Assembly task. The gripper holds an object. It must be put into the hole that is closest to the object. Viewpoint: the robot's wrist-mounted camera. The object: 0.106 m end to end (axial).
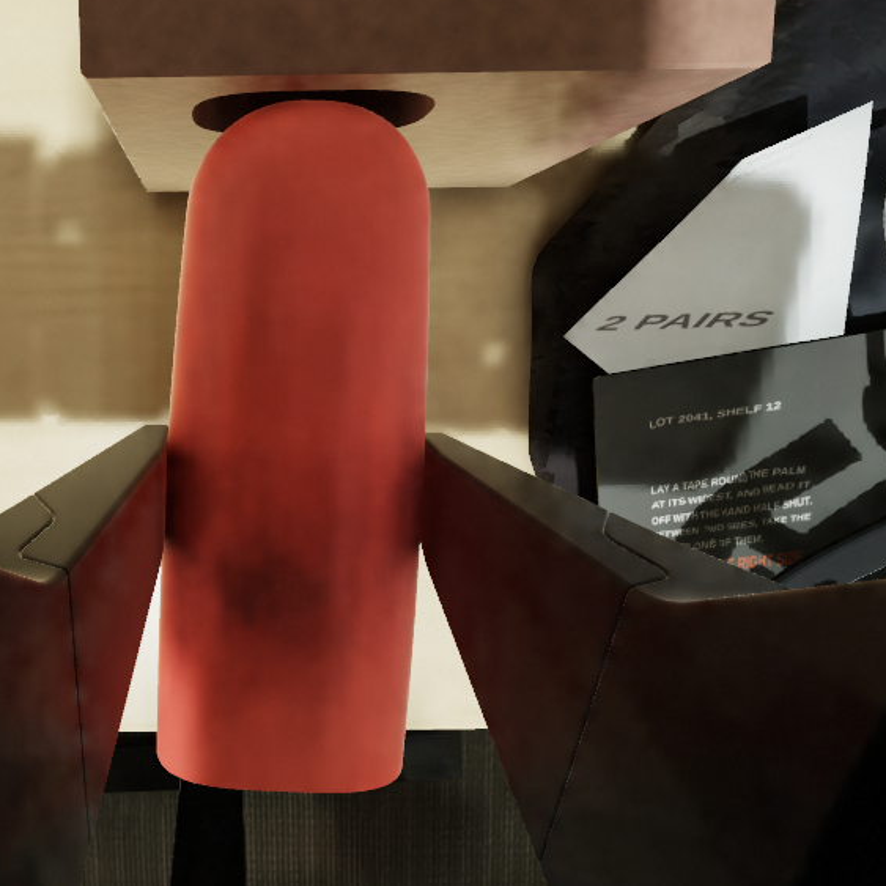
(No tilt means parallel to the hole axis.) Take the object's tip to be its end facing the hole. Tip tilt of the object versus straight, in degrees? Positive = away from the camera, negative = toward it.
-7°
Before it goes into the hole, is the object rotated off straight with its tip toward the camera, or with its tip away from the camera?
It's rotated with its tip toward the camera.
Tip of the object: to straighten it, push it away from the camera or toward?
Away
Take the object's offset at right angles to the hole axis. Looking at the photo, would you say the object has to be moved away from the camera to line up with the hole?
Yes
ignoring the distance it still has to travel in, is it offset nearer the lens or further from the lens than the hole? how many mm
nearer the lens, 9.7 mm
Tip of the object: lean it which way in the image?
Left
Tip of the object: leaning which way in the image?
Right
